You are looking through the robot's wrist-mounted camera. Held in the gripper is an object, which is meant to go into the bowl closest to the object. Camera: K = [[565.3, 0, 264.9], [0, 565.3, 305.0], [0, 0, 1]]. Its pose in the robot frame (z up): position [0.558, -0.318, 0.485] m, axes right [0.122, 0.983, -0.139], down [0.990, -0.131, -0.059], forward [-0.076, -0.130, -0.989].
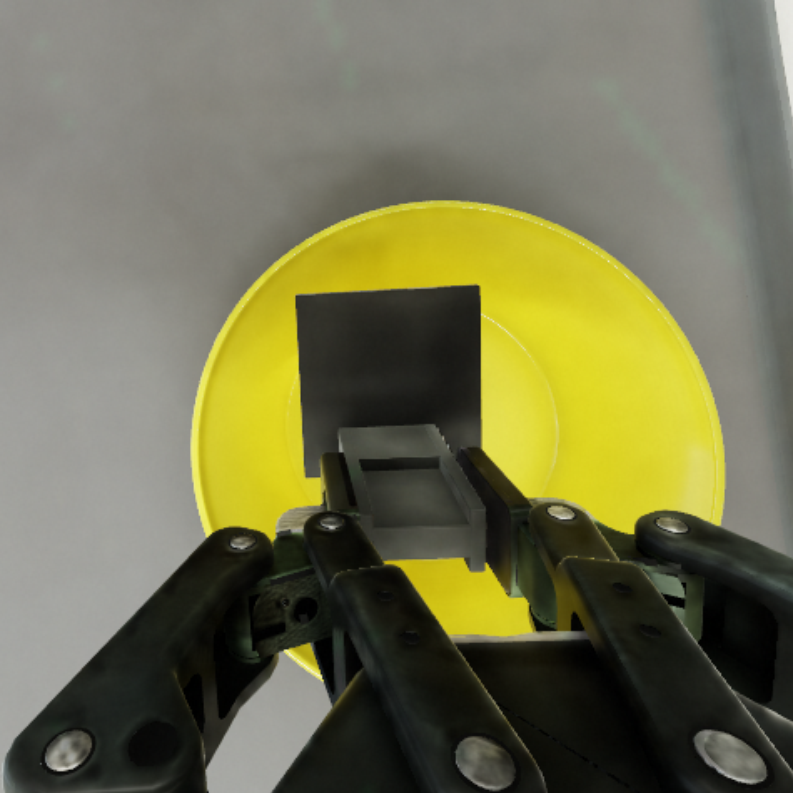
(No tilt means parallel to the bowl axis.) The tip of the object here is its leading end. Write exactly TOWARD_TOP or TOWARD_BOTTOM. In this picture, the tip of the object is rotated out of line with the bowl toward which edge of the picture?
TOWARD_TOP

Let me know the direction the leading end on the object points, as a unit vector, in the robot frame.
[-0.29, -0.07, -0.96]

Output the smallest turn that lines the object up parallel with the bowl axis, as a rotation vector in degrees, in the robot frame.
[4, -17, 0]

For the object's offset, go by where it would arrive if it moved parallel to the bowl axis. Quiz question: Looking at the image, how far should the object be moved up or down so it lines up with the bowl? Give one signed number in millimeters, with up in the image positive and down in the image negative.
-26.8 mm

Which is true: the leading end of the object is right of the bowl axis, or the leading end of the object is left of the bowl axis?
left

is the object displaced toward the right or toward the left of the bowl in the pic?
toward the left

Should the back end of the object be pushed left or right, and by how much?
Left, 6°
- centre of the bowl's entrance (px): (441, 456)
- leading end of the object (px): (387, 379)
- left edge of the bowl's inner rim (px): (196, 449)
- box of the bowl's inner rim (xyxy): [199, 209, 713, 718]
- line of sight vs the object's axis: 22°
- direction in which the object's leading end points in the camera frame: [0.03, -0.22, 0.98]
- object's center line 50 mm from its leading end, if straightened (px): (402, 393)
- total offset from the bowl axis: 32.7 mm
